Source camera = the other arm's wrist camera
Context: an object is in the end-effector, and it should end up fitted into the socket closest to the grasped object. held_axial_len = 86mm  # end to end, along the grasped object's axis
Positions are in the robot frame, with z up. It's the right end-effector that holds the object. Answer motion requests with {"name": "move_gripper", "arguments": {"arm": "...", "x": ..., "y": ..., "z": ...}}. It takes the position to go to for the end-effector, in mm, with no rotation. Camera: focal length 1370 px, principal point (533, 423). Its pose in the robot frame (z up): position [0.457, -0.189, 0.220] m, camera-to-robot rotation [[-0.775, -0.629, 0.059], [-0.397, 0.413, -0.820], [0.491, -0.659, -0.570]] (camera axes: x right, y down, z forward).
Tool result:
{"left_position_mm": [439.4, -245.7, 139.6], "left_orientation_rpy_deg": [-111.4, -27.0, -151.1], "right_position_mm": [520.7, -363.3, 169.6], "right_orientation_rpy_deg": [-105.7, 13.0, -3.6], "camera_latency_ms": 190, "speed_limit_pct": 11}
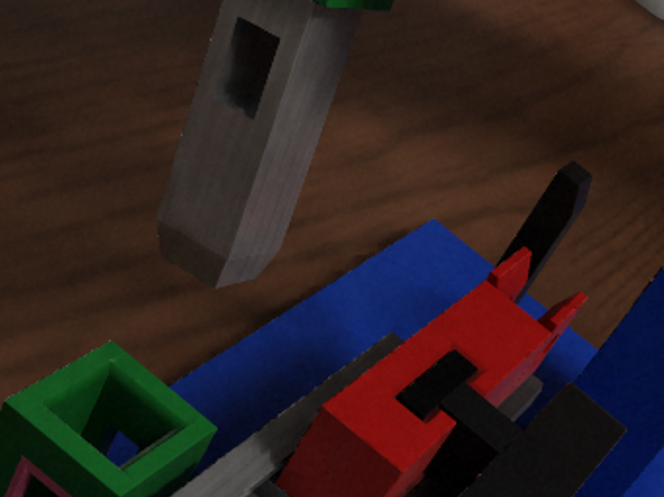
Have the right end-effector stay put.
{"name": "move_gripper", "arguments": {"arm": "right", "x": 520.7, "y": -363.3, "z": 169.6}}
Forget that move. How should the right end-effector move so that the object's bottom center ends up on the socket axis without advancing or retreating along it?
{"name": "move_gripper", "arguments": {"arm": "right", "x": 521.0, "y": -356.4, "z": 169.6}}
